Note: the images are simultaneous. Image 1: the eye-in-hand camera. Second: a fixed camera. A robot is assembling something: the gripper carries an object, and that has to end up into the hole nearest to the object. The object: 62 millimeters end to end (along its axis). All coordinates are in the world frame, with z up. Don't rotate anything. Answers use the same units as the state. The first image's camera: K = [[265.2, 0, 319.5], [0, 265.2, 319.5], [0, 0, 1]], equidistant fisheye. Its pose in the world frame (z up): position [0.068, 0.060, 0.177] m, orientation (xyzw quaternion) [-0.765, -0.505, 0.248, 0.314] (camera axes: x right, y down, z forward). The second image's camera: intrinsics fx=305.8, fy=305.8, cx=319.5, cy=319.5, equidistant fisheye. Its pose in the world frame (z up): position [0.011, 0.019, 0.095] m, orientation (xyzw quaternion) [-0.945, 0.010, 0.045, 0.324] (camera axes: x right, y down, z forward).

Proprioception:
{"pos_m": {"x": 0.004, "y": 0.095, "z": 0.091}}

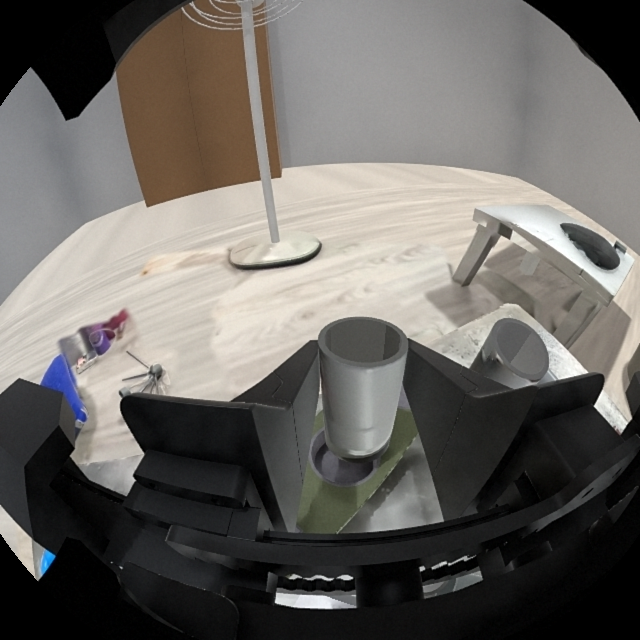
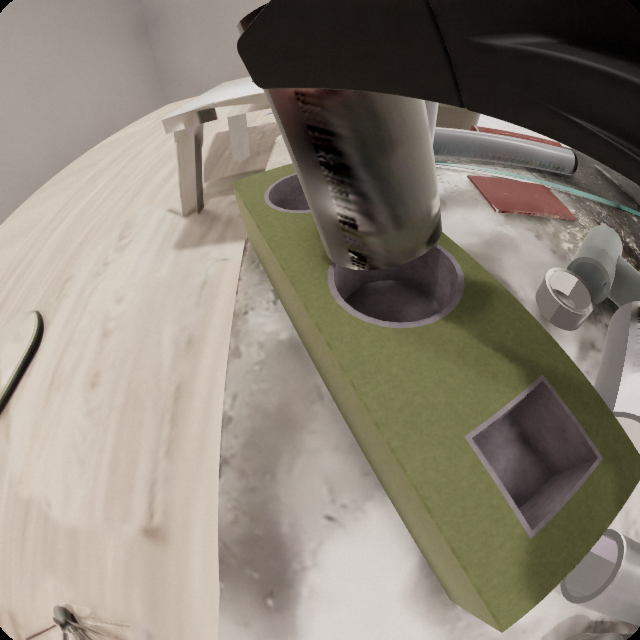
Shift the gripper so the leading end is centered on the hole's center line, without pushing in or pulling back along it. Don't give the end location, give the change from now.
{"x": 0.003, "y": -0.009, "z": 0.000}

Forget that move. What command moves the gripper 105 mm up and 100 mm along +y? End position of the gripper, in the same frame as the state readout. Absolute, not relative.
{"x": 0.004, "y": 0.195, "z": 0.196}
